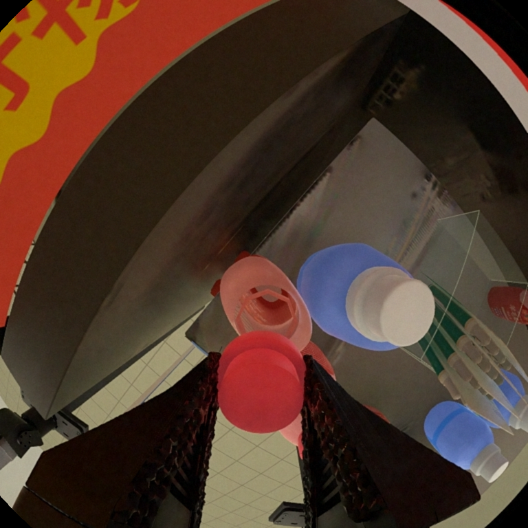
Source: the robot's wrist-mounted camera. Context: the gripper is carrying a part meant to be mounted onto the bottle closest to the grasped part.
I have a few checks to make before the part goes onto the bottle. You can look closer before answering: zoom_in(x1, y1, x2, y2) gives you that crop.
zoom_in(170, 230, 380, 440)
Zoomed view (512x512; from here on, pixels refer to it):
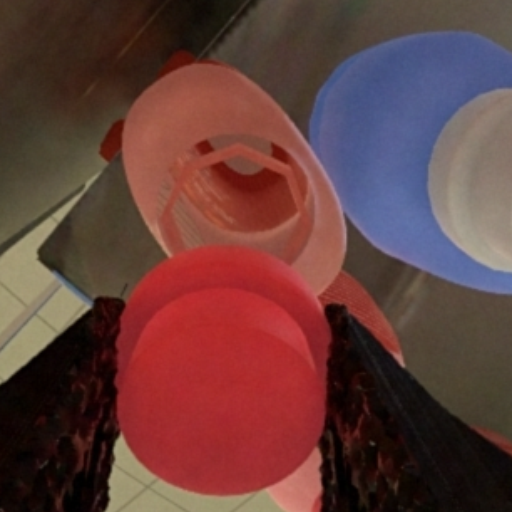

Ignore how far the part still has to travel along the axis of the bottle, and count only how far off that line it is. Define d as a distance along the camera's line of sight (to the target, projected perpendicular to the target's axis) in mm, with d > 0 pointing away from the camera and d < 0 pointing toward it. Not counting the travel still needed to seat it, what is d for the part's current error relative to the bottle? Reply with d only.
16.7

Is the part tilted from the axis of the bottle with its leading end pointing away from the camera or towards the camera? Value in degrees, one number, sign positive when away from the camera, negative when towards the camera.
4

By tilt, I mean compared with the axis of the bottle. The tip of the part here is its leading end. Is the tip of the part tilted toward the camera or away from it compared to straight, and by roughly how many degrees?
Away from the camera, 4°
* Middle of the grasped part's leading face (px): [223, 344]
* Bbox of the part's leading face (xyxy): [120, 245, 326, 431]
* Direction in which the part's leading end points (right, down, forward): [0.00, 0.05, 1.00]

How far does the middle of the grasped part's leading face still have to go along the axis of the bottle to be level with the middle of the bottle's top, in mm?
Can't tell exactly from nearly end-on: roughly 12 to 25 mm. A look from the side would help.
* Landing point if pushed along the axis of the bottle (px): [225, 298]
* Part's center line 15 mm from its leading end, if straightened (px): [221, 387]
